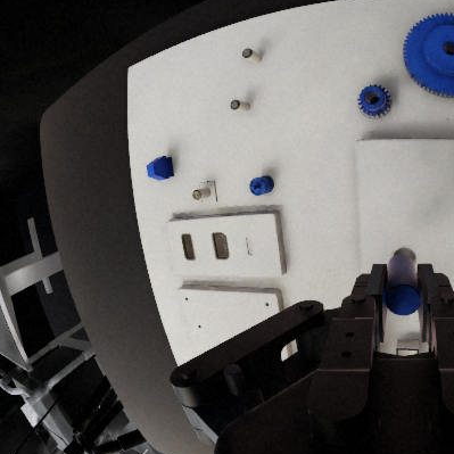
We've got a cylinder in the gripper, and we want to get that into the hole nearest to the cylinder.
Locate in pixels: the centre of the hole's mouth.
(404, 259)

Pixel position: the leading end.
(401, 266)

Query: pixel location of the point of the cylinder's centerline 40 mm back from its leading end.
(402, 292)

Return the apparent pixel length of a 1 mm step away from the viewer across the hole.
1.4

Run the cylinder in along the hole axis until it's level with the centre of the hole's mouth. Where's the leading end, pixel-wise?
(404, 250)

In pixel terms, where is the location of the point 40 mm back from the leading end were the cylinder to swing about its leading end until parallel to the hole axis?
(396, 294)

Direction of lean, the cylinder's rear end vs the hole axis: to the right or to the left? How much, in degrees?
Right, 4.1°

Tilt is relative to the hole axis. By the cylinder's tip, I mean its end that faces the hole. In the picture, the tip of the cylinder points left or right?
left

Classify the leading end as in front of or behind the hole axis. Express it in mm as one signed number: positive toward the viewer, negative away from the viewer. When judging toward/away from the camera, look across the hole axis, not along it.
6

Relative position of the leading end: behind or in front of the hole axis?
In front

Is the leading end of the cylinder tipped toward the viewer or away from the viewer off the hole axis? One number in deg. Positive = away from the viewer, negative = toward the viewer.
2.3

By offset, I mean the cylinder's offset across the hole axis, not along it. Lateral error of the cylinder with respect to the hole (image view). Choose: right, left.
Left

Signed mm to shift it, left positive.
-1 mm
